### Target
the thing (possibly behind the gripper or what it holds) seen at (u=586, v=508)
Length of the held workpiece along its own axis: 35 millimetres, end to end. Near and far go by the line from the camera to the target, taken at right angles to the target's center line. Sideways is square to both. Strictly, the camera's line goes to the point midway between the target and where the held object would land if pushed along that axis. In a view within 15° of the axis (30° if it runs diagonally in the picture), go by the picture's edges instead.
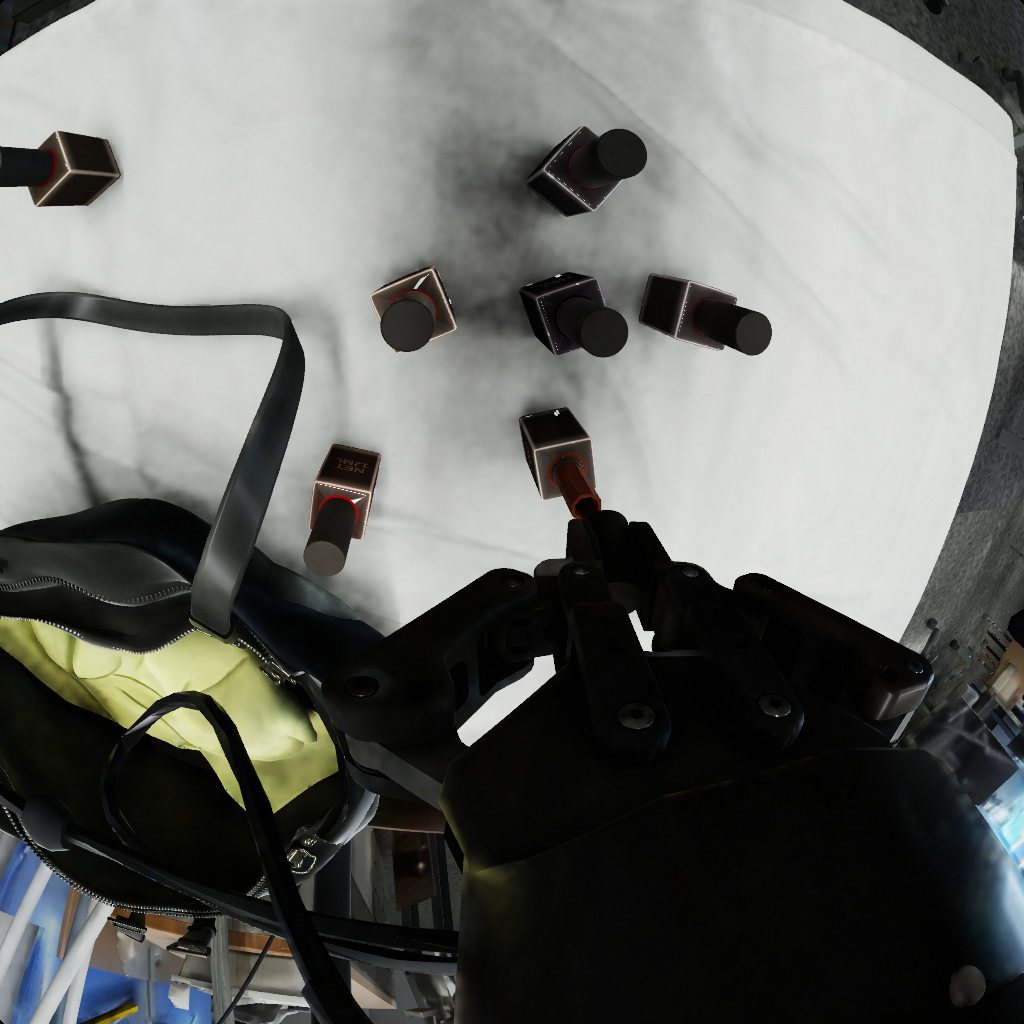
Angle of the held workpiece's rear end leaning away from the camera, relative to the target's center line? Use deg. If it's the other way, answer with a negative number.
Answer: 2.2
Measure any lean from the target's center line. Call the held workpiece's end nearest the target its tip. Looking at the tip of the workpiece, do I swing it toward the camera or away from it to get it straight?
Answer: Away
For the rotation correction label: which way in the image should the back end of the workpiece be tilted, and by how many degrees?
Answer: Right, 12.6°
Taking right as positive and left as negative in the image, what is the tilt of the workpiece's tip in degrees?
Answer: 12.6°
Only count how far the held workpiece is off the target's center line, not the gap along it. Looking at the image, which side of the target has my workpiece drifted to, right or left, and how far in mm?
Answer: Right, 3 mm
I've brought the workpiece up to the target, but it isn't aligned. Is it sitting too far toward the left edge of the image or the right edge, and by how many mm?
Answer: The right edge, 3 mm
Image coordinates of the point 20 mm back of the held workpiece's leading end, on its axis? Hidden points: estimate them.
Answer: (611, 567)
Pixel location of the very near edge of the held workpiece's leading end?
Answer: (596, 511)
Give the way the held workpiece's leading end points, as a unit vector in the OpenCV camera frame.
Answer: [0.04, -0.62, 0.78]
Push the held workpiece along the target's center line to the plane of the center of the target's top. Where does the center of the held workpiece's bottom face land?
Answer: (592, 505)
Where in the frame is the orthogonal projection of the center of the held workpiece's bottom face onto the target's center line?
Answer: (598, 530)
